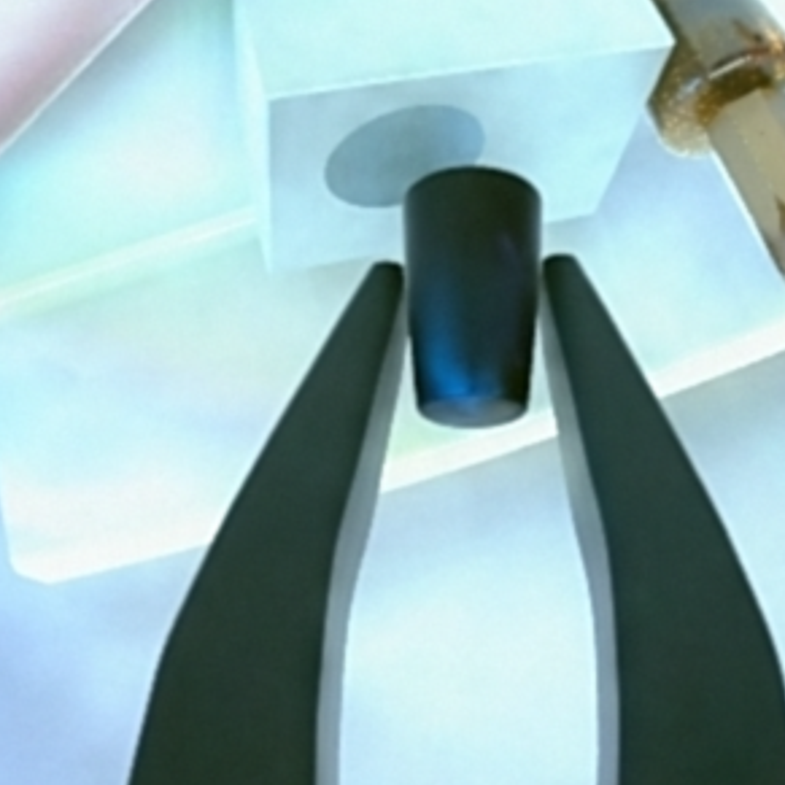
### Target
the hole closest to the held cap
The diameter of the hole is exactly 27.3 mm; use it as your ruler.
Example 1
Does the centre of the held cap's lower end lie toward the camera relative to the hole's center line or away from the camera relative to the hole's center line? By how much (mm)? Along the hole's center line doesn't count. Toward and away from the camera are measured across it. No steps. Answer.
Away, 3.7 mm

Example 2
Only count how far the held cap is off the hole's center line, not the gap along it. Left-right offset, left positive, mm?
-7.8 mm

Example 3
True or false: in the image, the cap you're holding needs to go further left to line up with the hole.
True

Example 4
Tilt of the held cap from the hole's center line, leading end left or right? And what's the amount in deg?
Right, 17°
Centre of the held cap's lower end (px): (472, 202)
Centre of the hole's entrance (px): (405, 159)
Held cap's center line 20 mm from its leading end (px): (472, 315)
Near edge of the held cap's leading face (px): (461, 163)
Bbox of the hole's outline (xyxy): [324, 104, 484, 207]
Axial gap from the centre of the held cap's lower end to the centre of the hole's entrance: 9.9 mm
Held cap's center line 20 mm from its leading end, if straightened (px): (512, 309)
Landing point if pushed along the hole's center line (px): (454, 154)
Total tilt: 18°
